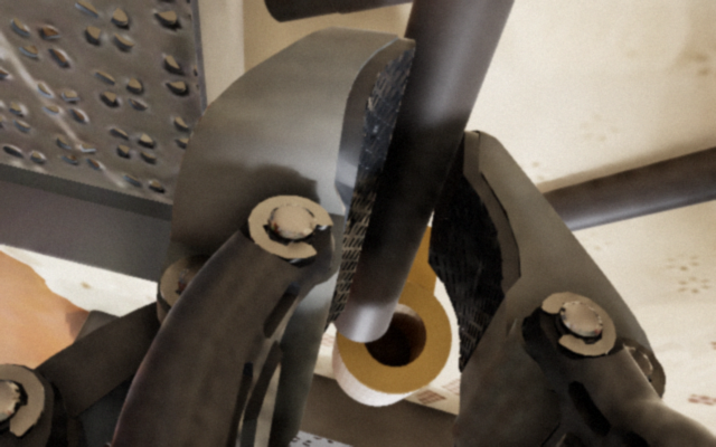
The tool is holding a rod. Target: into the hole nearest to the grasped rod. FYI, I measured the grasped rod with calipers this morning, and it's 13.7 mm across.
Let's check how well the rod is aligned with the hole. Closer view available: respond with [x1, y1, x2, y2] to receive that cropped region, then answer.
[260, 167, 540, 447]
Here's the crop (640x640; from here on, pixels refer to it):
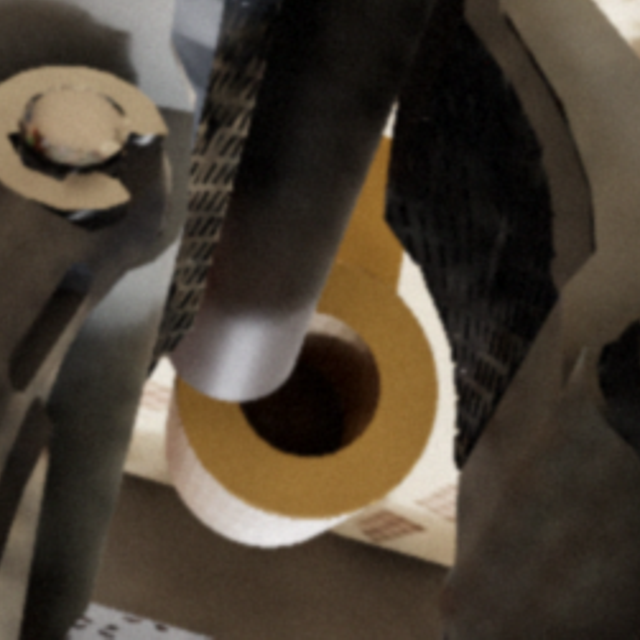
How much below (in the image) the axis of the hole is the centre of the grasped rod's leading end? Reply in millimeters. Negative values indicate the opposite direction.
-2.6
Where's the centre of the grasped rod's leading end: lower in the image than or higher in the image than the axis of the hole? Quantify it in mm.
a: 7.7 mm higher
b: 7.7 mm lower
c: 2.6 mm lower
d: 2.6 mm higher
d
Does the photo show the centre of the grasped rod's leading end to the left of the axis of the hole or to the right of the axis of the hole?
left
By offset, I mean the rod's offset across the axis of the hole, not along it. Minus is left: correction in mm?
9.0 mm
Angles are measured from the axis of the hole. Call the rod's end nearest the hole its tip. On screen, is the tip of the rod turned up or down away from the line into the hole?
down
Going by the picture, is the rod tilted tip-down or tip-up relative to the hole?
tip-down
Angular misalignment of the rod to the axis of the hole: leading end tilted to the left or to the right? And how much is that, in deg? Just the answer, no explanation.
left, 7 degrees
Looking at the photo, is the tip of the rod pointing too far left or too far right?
It's pointing too far left.
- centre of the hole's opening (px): [308, 383]
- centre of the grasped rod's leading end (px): [229, 345]
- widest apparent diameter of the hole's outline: 147 px
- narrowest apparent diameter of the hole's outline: 142 px
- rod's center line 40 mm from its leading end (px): [313, 85]
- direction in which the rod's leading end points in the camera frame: [-0.17, 0.65, 0.74]
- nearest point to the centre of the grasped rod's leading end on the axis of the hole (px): [317, 371]
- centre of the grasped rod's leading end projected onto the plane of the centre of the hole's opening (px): [224, 358]
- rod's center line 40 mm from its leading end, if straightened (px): [262, 253]
